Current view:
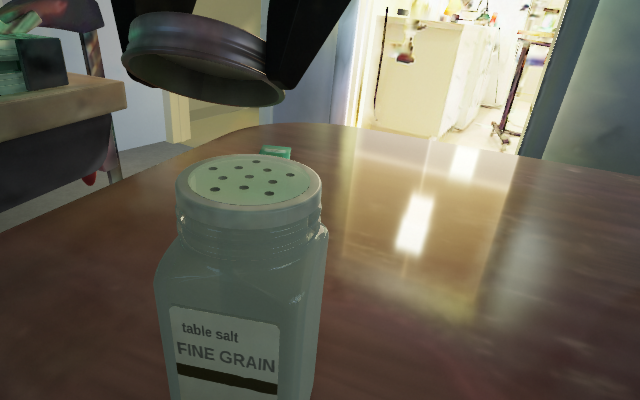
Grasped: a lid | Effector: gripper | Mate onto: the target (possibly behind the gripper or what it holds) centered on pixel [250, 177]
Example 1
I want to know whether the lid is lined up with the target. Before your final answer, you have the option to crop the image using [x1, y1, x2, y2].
[40, 0, 400, 360]
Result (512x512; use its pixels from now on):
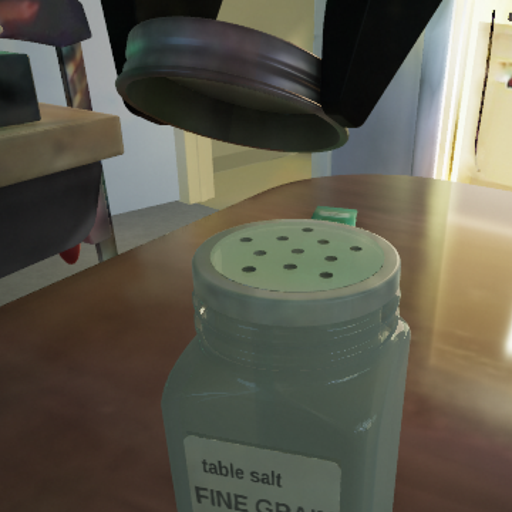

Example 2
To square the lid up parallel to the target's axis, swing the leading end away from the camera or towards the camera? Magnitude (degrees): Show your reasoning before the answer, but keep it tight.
If it were straight, the lid would be seen about 79° from end-on
It's seen about 105° from end-on
Its tail end leans 105 - 79 = 26° away from the camera, so its leading end points towards the camera
Answer: away, 26 degrees

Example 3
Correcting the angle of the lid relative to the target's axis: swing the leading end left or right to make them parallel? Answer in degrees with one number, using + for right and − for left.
10

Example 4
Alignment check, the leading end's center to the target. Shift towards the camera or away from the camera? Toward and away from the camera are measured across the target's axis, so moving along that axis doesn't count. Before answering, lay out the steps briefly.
Leading end at (238, 122), target at (298, 251)
Gap along the axis ≈ 20.1 mm
Pushed straight on, it lands at (242, 216)
Its miss has a component of 35.6 px away from the camera
Scale that way ≈ 1.79 px/mm
Offset = 35.6 / 1.79 = 19.9 mm
Answer: towards

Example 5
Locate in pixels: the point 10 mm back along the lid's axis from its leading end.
(245, 73)

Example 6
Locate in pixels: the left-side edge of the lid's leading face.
(118, 96)

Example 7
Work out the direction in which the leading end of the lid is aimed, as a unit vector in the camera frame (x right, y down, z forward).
[-0.15, 0.99, -0.02]

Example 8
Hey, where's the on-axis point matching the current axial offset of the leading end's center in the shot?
(298, 146)

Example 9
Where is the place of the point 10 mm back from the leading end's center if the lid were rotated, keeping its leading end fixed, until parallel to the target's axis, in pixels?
(235, 69)
